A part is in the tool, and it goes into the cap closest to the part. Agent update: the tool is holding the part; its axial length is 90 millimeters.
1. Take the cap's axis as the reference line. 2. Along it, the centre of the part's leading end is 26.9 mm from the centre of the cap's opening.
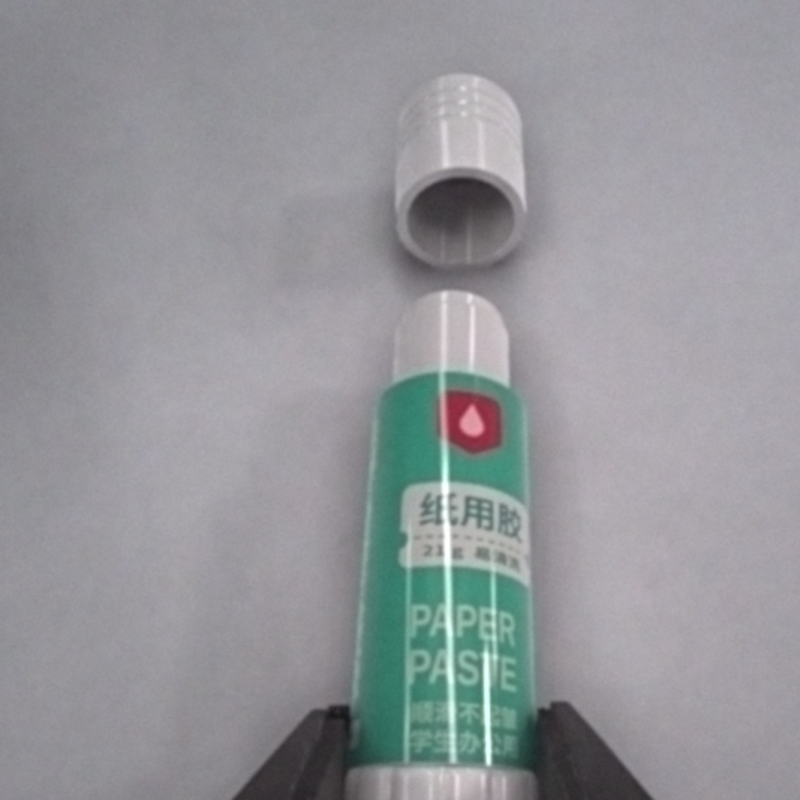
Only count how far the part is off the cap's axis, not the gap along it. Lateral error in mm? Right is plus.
-1.8 mm

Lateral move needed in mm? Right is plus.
1.8 mm

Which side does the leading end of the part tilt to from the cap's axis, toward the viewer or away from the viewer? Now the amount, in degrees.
Away, 1°

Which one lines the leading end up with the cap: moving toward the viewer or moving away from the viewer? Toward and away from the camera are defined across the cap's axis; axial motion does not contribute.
Away

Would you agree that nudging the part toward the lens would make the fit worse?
Yes

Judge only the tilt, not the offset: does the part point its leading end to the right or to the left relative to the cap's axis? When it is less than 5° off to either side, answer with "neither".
neither

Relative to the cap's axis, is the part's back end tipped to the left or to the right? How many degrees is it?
Left, 1°

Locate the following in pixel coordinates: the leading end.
(452, 326)

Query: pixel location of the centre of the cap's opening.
(460, 223)

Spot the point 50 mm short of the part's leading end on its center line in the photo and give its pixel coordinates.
(446, 594)

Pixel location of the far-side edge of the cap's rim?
(460, 263)

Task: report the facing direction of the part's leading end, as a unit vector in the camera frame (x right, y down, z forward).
[0.02, -0.91, 0.41]

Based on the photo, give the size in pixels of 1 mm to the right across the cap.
5.2

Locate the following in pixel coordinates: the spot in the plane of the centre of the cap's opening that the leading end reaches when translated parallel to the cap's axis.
(451, 212)
